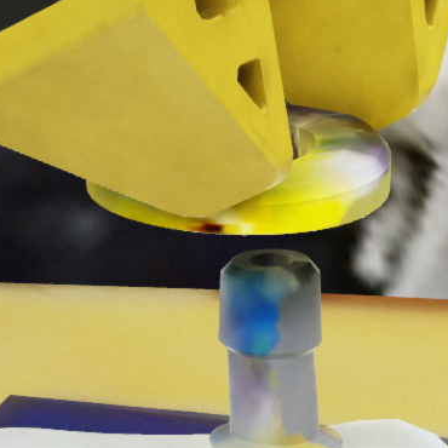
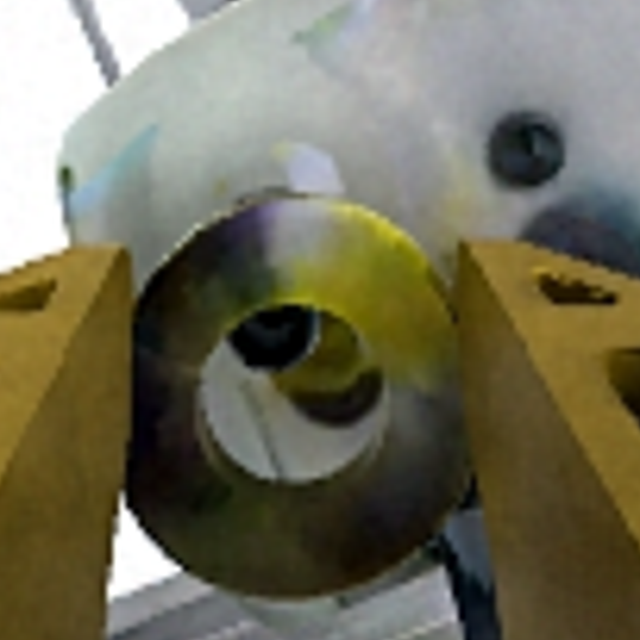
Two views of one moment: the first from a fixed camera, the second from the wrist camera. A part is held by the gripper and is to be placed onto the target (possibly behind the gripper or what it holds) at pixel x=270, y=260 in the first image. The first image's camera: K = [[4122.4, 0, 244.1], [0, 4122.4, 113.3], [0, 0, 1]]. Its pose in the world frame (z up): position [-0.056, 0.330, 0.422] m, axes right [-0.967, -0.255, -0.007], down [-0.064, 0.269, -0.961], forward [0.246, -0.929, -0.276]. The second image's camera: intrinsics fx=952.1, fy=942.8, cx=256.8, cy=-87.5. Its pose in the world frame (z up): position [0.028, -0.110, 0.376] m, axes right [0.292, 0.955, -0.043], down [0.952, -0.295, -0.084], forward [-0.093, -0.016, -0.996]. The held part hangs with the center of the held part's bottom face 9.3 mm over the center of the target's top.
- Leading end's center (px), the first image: [241, 187]
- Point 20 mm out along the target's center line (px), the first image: [269, 99]
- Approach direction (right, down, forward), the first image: [0.01, 0.96, 0.28]
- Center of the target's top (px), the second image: [269, 321]
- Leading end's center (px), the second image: [289, 381]
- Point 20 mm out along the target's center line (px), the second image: [262, 400]
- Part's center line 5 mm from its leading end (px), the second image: [288, 402]
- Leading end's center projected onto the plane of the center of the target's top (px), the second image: [289, 346]
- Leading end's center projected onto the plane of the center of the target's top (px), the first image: [242, 261]
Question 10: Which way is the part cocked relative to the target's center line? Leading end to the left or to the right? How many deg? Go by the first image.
Left, 1 degree
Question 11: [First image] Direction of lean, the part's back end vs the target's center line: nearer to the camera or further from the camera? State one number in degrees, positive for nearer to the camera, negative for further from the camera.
1
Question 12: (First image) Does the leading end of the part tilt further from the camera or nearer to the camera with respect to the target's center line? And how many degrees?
Further, 1 degree
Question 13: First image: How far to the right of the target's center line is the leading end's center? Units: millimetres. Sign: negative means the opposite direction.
-3.4
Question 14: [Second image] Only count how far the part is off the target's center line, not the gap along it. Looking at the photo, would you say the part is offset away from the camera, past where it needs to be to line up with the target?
Yes
